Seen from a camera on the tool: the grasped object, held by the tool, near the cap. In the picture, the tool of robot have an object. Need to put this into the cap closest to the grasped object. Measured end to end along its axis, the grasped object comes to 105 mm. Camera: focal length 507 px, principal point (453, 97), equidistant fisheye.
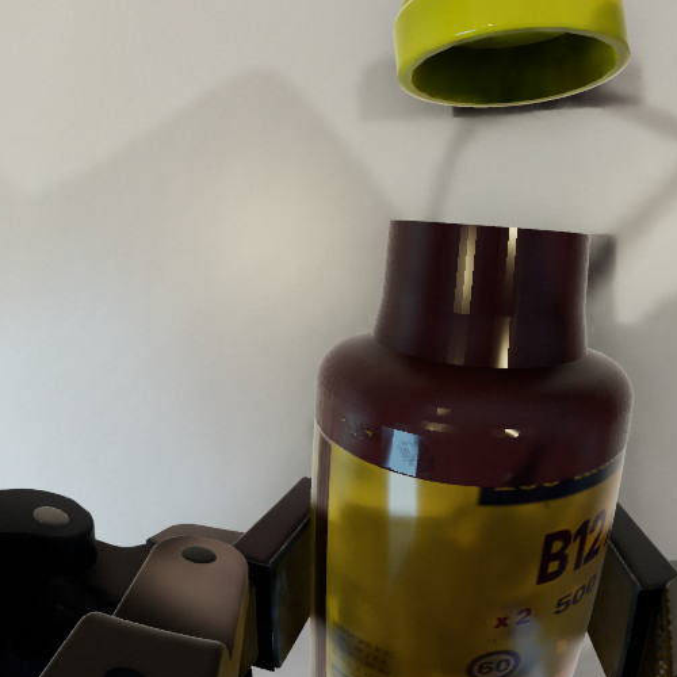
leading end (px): (489, 230)
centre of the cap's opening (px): (515, 74)
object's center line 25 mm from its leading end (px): (475, 385)
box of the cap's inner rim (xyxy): [411, 32, 617, 103]
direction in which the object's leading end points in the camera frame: [0.09, -0.95, 0.29]
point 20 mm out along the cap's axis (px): (527, 192)
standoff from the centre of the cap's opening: 25.6 mm
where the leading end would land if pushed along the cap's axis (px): (476, 74)
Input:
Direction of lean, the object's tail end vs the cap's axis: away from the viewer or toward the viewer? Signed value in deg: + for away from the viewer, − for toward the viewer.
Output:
-1
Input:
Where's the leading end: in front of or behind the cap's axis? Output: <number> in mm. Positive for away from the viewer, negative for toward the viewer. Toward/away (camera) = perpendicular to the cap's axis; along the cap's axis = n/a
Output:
-1.9
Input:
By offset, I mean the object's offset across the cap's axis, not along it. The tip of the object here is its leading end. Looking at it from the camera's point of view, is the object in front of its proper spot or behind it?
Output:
front
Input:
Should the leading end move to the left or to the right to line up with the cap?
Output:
right
